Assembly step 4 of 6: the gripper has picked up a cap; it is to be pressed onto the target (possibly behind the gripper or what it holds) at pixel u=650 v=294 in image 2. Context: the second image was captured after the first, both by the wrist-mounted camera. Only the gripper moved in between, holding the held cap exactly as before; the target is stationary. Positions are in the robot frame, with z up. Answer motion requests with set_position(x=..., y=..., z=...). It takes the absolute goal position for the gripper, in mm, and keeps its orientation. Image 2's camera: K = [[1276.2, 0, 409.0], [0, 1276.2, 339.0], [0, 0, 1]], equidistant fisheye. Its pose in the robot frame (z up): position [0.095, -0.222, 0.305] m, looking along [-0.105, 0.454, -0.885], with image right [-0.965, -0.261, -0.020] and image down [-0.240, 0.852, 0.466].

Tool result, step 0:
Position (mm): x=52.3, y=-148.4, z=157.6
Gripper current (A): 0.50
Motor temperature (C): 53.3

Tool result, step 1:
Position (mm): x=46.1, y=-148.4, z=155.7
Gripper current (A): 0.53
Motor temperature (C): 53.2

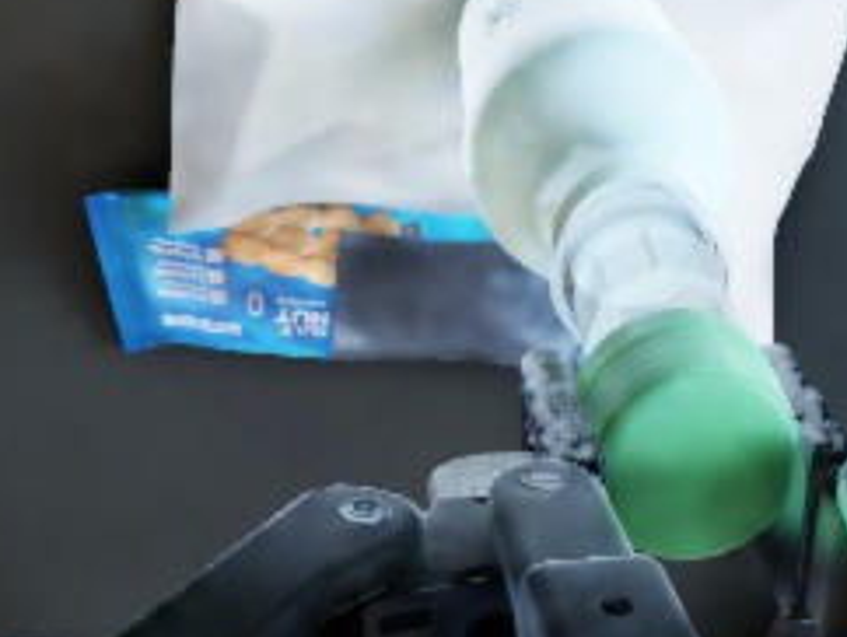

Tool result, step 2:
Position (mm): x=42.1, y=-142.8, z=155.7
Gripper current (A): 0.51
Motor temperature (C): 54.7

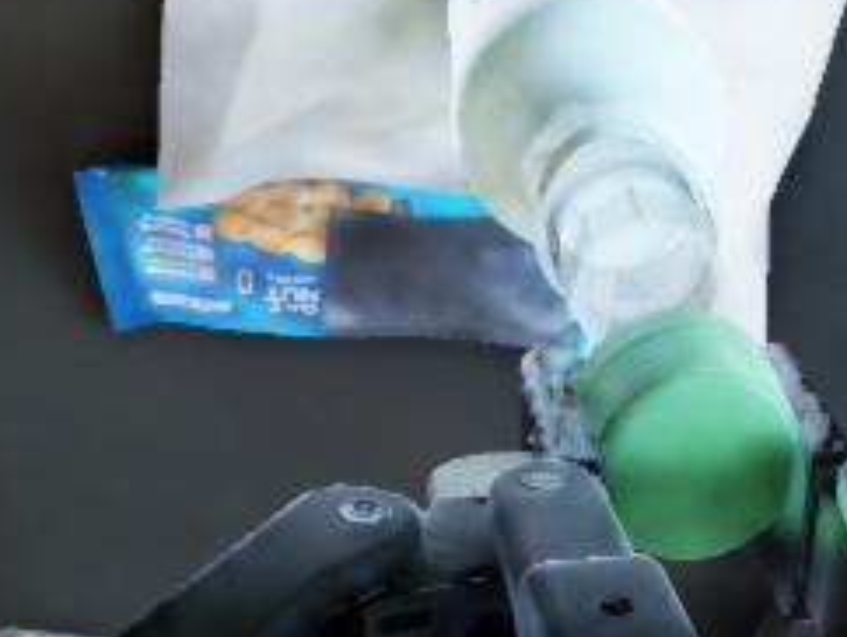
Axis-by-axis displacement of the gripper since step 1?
x=-4.0, y=5.6, z=0.0
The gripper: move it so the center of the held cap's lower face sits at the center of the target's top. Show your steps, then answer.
Now at x=42.1, y=-142.8, z=155.7
Move by x=6.0, y=-10.9, z=-6.2
x: 42.1 + 6.0 = 48.1
y: -142.8 - 10.9 = -153.7
z: 155.7 - 6.2 = 149.5
=> set_position(x=48.1, y=-153.7, z=149.5)
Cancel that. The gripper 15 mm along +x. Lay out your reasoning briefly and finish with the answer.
Now at x=42.1, y=-142.8, z=155.7
Move by x=15.0, y=0.0, z=0.0
x: 42.1 + 15.0 = 57.1
y: -142.8 + 0.0 = -142.8
z: 155.7 + 0.0 = 155.7
=> set_position(x=57.1, y=-142.8, z=155.7)
